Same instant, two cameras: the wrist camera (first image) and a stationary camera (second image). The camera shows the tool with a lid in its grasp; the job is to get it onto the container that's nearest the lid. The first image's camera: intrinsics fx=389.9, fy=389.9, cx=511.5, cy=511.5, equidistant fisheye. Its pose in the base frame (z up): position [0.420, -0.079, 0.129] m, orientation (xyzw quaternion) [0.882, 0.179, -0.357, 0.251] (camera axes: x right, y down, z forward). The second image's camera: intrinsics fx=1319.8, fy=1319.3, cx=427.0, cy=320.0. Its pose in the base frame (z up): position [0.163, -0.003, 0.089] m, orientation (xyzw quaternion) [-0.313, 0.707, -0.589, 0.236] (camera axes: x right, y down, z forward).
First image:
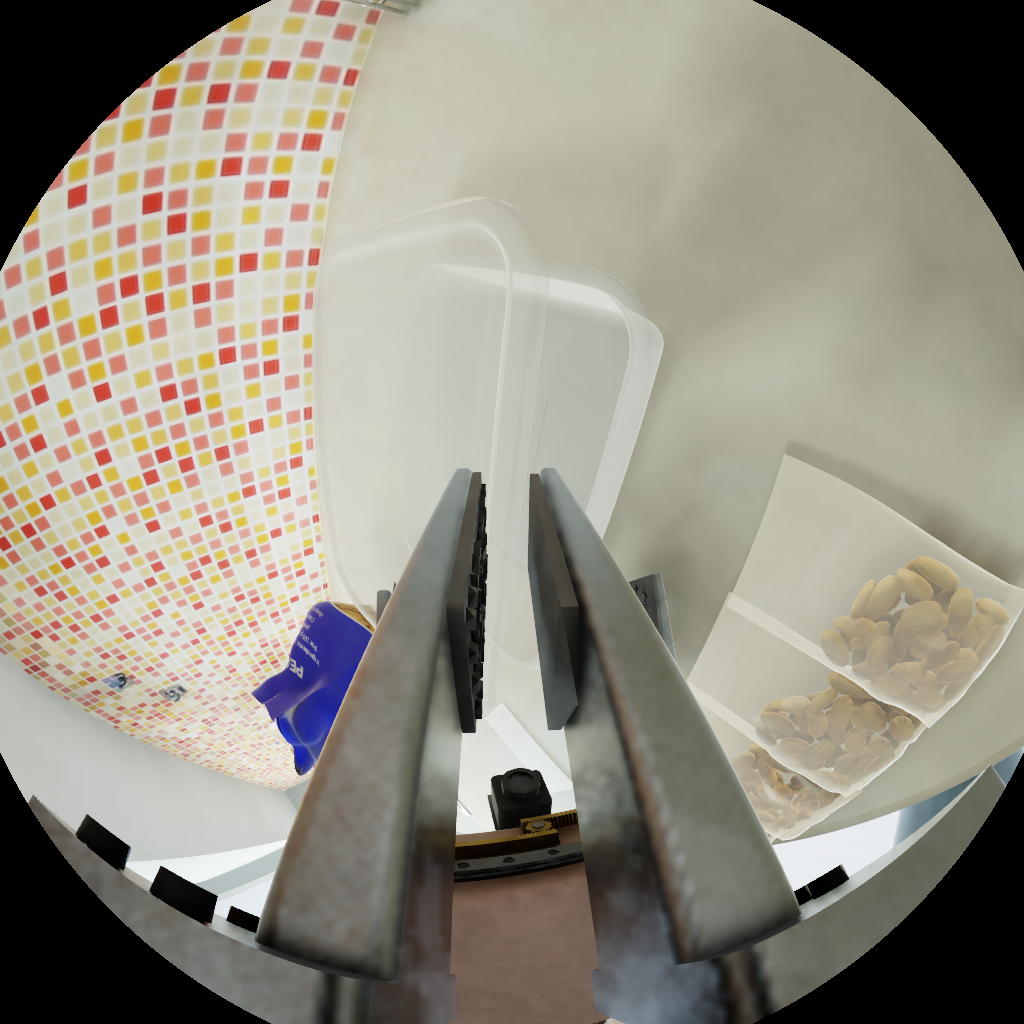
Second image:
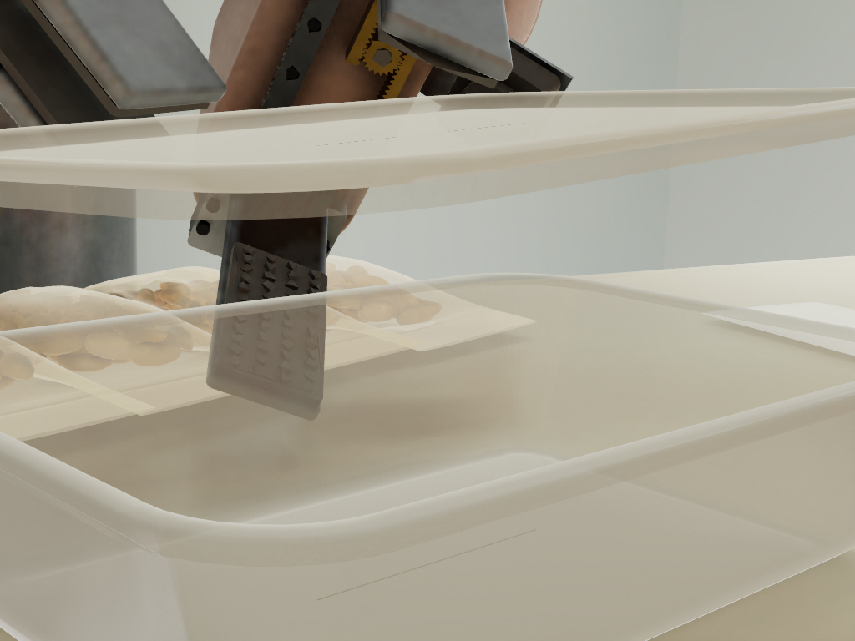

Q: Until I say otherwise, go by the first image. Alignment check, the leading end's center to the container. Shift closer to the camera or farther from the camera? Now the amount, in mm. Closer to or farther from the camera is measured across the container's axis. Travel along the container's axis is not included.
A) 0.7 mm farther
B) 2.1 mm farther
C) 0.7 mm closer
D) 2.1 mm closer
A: B

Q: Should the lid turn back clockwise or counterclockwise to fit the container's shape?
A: clockwise

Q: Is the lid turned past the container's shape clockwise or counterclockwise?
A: counterclockwise
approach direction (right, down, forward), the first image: [0.72, -0.31, 0.62]
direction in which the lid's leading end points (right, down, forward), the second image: [0.04, 0.98, 0.20]

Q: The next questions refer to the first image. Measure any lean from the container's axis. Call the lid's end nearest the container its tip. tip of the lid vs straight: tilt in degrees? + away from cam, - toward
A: +4°

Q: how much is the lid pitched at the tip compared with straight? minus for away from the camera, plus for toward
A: -4°
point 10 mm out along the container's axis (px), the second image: (445, 295)
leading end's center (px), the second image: (429, 143)

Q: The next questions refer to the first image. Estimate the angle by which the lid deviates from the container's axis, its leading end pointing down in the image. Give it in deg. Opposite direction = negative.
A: +1

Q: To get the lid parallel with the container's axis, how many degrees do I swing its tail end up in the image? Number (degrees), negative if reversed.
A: -1
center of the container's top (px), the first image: (472, 476)
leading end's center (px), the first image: (388, 480)
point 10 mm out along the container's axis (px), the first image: (452, 483)
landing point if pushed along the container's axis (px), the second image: (422, 362)
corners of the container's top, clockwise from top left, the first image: (411, 251), (667, 284), (536, 686), (403, 551)
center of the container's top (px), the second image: (442, 352)
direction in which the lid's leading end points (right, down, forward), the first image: [0.68, -0.29, 0.68]
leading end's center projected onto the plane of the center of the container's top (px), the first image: (469, 455)
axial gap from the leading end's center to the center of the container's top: 36.0 mm
